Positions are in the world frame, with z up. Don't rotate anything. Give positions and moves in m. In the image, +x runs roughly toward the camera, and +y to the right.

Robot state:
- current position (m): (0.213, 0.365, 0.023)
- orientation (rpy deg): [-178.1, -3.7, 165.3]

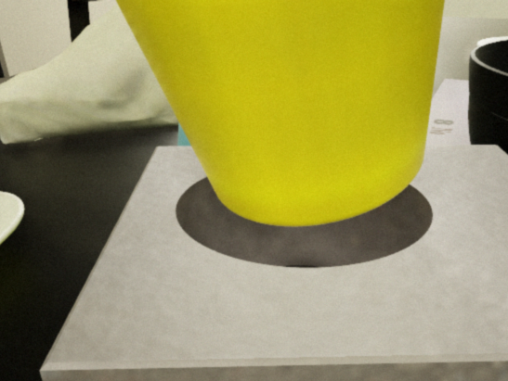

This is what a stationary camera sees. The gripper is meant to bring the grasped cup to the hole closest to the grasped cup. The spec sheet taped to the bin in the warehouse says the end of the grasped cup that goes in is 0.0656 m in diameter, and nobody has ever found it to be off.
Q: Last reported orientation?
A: [-178.1, -3.7, 165.3]

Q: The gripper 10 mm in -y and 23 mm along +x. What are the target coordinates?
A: (0.236, 0.355, 0.023)
